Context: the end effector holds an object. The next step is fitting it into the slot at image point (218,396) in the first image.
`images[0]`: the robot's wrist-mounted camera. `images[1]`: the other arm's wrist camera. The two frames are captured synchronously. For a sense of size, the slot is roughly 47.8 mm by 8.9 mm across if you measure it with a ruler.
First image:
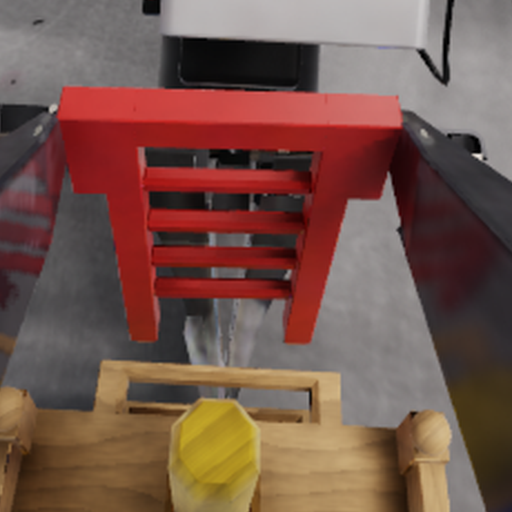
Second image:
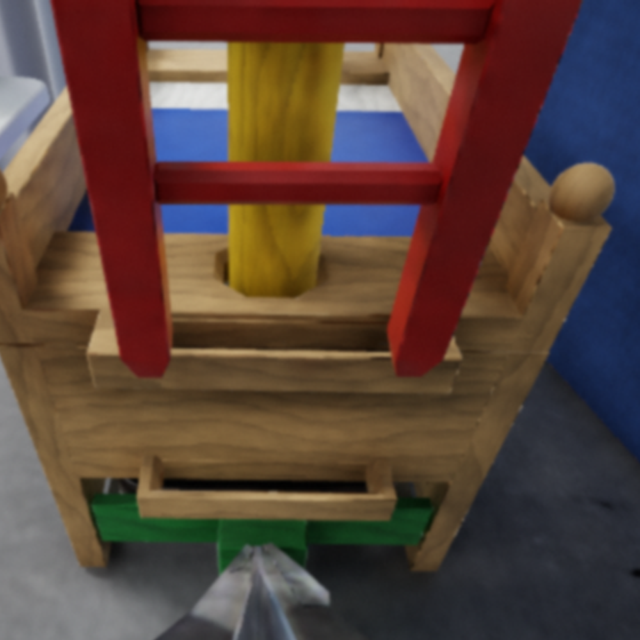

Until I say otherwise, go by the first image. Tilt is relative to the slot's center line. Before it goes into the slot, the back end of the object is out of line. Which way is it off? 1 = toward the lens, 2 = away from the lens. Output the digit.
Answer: 2
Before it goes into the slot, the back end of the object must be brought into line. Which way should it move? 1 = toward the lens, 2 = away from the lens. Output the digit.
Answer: 1
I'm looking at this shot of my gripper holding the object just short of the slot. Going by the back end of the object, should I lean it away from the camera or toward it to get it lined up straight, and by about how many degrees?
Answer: Toward the camera, 3.0°
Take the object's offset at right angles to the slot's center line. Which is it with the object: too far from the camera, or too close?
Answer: Too far from the camera, 13.7 mm.
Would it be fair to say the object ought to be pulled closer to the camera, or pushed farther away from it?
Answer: pulled
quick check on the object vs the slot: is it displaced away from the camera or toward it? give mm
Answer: away from the camera, 13.7 mm
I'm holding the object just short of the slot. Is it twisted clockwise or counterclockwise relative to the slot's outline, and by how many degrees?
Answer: Counterclockwise, 1.8 degrees.
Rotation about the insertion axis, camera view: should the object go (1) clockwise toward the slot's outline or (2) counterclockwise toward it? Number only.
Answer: 1
